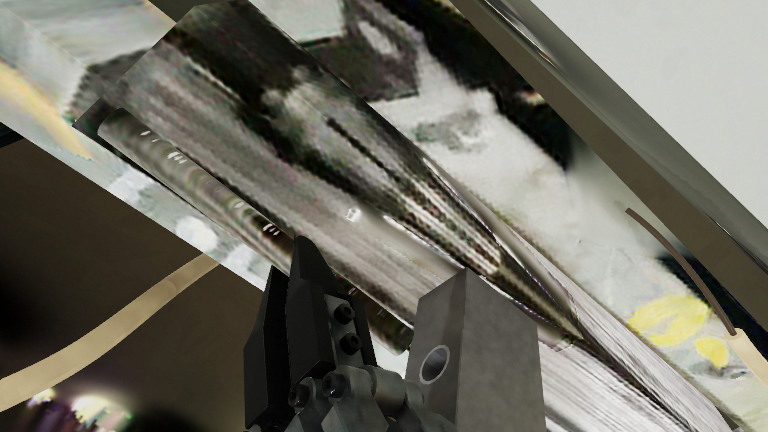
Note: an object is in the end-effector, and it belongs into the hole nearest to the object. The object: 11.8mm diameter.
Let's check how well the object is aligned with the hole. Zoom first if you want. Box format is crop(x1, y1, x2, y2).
crop(330, 282, 480, 432)
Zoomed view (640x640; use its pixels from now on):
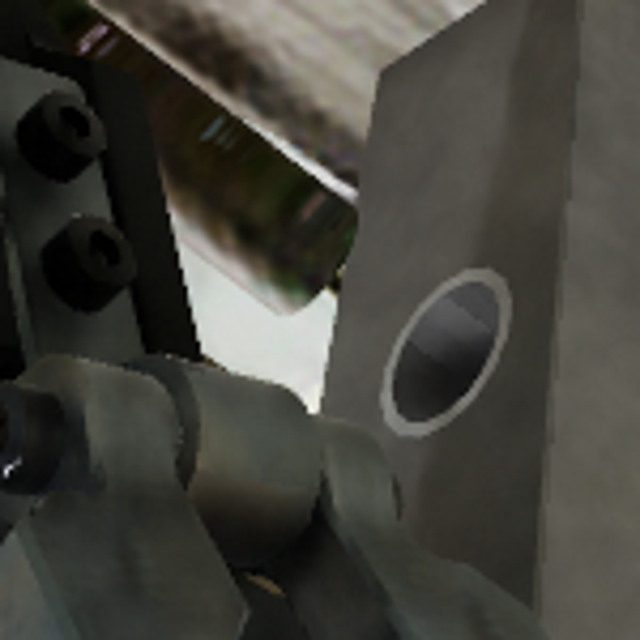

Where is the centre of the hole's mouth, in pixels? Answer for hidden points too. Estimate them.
(445, 350)

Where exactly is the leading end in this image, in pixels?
(314, 259)

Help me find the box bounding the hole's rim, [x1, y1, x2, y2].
[391, 281, 500, 422]

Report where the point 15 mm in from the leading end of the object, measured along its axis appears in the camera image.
(187, 163)

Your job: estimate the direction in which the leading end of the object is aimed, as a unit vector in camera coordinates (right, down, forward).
[0.76, 0.62, 0.20]

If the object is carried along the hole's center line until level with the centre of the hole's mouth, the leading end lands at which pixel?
(458, 362)

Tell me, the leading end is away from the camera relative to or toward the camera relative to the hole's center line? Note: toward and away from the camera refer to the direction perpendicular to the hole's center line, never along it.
Toward

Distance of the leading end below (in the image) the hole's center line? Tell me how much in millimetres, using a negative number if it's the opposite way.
0.2

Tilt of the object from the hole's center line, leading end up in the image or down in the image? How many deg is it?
Down, 1°
